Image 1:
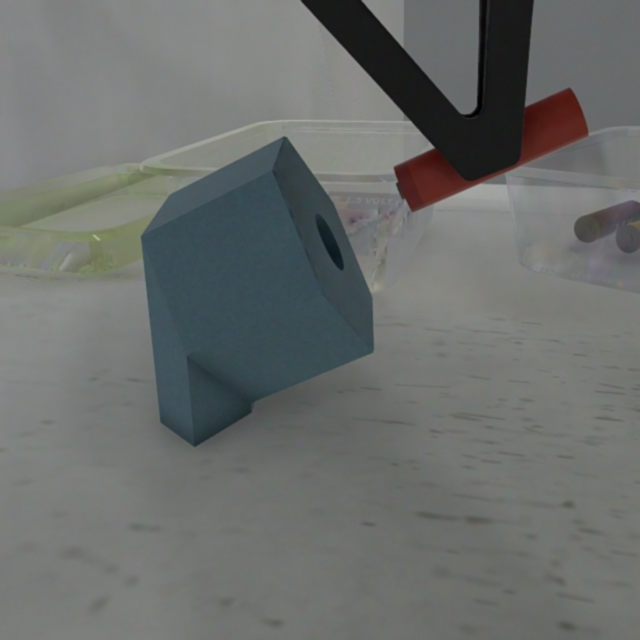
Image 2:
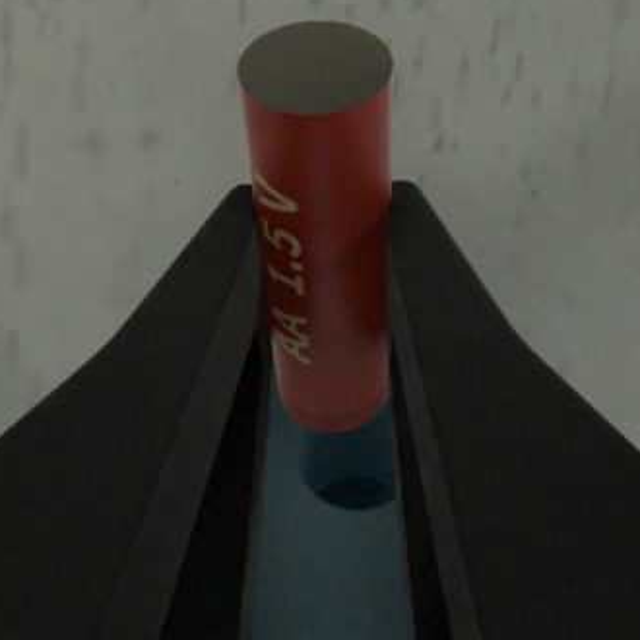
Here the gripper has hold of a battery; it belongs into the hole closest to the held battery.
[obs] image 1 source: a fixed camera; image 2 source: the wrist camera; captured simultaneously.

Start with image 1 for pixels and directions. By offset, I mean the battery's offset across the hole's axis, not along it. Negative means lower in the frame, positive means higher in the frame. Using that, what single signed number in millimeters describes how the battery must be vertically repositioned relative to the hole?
-4.5 mm
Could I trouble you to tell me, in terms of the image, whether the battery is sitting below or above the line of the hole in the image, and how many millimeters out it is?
Above, 4.5 mm
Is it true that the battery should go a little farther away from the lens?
No
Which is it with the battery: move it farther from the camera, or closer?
Move it closer to the camera, 2.1 mm.
